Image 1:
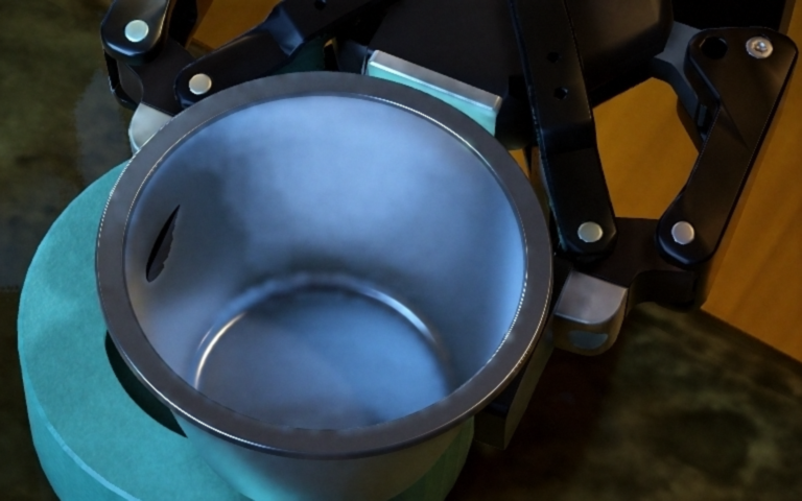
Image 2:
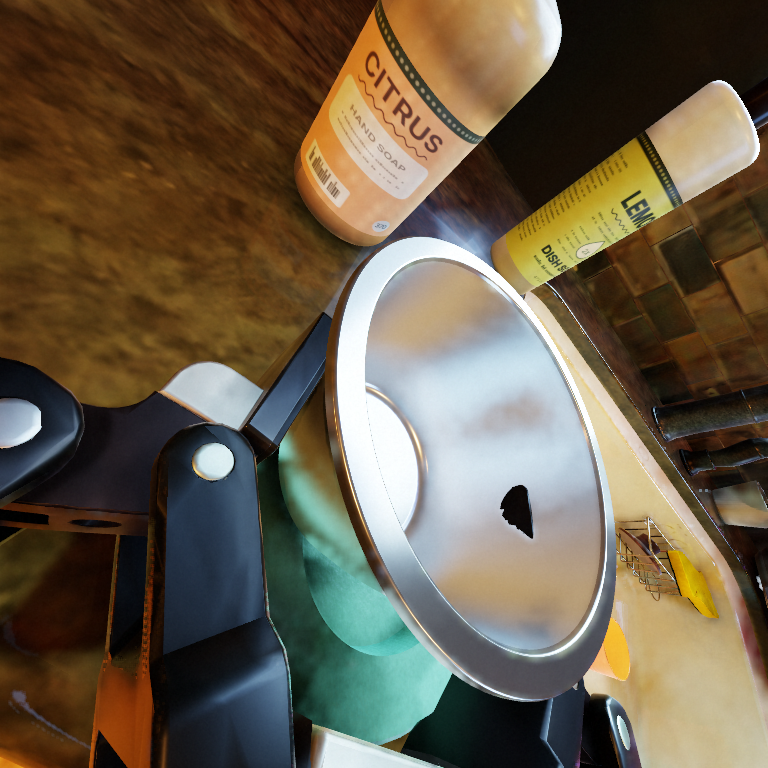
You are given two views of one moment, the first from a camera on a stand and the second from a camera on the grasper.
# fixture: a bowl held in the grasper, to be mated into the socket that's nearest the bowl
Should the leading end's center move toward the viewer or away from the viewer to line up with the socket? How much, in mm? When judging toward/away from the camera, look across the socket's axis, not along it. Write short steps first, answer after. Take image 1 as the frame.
Image 1: leading end at [319, 397], socket at [254, 318]
Image 2: leading end at [361, 463], socket at [394, 530]
Let g be the gap along the axis, d the offset away from image 1's camera, and s the offset to the right in image 1
s ≈ 14.9 mm
In image 1 it looks -17.3 mm out along the axis: 0.52 g + 0.85 d - 0.02 s = -17.3
In image 2 it looks -10.4 mm out along the axis: 0.65 g - 0.04 d - 0.76 s = -10.4
Solving: g = 0.2 mm, d = -20.1 mm
So: away, 20.1 mm
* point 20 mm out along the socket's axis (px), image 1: [254, 269]
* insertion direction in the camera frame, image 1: [-0.05, 0.55, 0.84]
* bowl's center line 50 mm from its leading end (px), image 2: [485, 428]
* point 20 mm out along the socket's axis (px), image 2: [437, 528]
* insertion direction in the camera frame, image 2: [-0.62, 0.33, 0.71]
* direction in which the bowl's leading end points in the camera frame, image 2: [-0.63, 0.33, 0.70]
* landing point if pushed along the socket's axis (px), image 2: [360, 464]
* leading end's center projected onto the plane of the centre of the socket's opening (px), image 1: [319, 398]
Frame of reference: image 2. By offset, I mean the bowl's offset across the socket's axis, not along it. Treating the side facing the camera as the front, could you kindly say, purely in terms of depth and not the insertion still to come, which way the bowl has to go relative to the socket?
Toward the back
